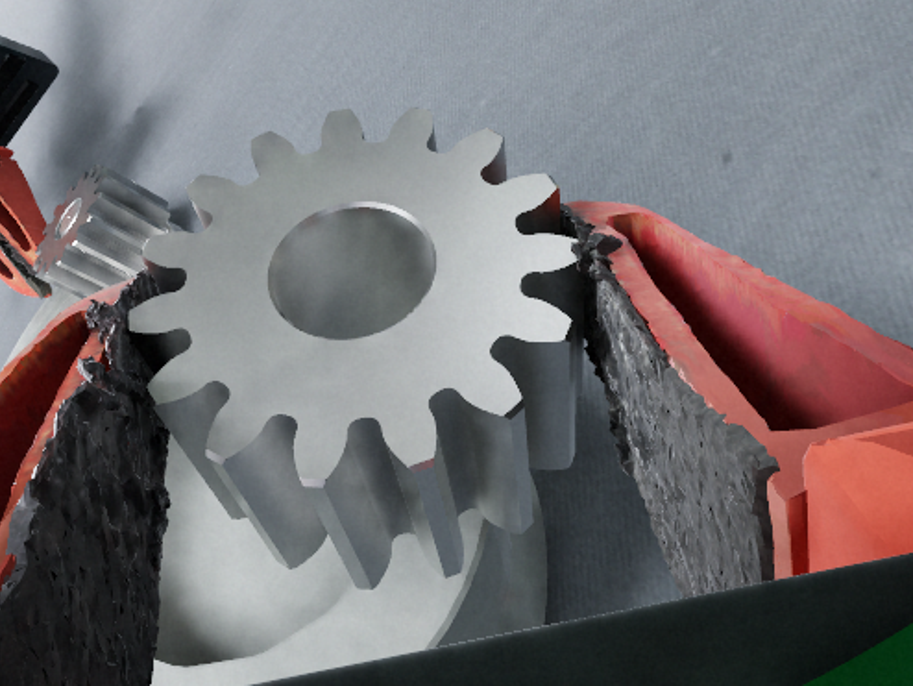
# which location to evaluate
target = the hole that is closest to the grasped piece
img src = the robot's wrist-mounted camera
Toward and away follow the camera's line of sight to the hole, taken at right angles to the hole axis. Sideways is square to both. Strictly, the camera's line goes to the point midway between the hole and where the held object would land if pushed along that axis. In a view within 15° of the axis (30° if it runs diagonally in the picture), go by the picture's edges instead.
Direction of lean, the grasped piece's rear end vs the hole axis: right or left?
Right
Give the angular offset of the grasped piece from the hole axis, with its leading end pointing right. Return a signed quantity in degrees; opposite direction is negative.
-2
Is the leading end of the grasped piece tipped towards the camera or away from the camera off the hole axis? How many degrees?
2° away
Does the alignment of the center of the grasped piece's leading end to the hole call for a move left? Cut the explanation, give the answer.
Yes
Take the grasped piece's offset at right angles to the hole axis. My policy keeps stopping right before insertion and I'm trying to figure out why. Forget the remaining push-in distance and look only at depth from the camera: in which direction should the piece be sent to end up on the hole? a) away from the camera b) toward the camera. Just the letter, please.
a
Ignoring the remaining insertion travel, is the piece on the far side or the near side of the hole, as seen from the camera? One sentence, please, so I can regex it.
It is on the near side.
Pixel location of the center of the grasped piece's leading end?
(391, 399)
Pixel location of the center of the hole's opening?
(225, 482)
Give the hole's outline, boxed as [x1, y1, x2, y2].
[57, 336, 395, 667]
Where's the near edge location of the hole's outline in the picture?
(301, 632)
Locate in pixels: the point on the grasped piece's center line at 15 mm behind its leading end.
(369, 327)
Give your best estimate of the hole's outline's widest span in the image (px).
365
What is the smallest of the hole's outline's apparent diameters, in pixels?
296
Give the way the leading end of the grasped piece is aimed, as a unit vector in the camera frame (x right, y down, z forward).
[0.11, 0.61, 0.78]
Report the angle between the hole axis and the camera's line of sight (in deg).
32
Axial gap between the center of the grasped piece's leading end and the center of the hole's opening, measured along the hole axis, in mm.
25 mm
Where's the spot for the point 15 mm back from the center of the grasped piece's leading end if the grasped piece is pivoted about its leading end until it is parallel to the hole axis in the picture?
(363, 327)
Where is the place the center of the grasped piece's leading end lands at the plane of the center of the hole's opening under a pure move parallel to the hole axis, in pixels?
(427, 491)
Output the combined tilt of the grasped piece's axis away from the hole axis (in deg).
3
